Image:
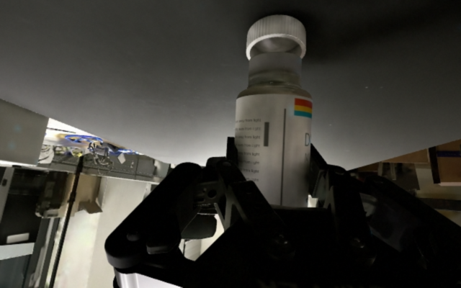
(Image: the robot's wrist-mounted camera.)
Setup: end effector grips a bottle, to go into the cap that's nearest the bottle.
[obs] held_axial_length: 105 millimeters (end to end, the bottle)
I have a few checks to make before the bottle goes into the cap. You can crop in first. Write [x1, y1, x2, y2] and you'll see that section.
[140, 20, 380, 260]
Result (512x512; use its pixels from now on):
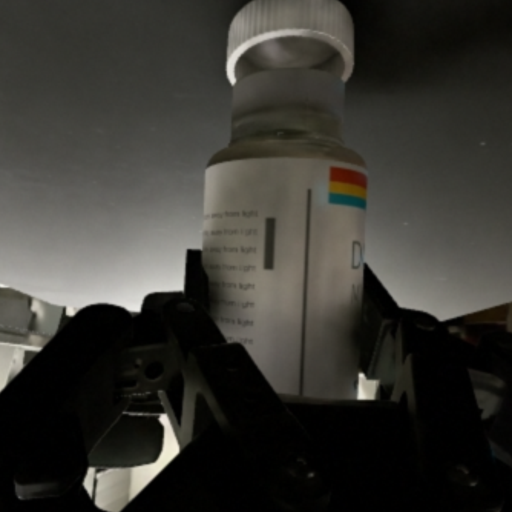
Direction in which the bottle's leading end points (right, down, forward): [0.04, -1.00, -0.01]
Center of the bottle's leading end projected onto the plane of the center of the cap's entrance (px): (288, 72)
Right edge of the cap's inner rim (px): (345, 70)
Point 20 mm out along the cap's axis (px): (286, 129)
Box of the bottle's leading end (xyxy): [232, 67, 344, 105]
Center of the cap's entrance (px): (288, 72)
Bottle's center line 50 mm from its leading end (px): (281, 246)
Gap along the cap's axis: 6.0 mm

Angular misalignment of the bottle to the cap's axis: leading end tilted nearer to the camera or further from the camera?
Nearer

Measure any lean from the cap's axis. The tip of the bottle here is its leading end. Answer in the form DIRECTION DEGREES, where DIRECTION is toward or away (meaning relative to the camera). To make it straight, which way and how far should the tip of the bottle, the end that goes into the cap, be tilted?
away 13
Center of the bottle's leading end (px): (287, 88)
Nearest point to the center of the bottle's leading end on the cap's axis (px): (287, 88)
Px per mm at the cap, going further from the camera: 1.9
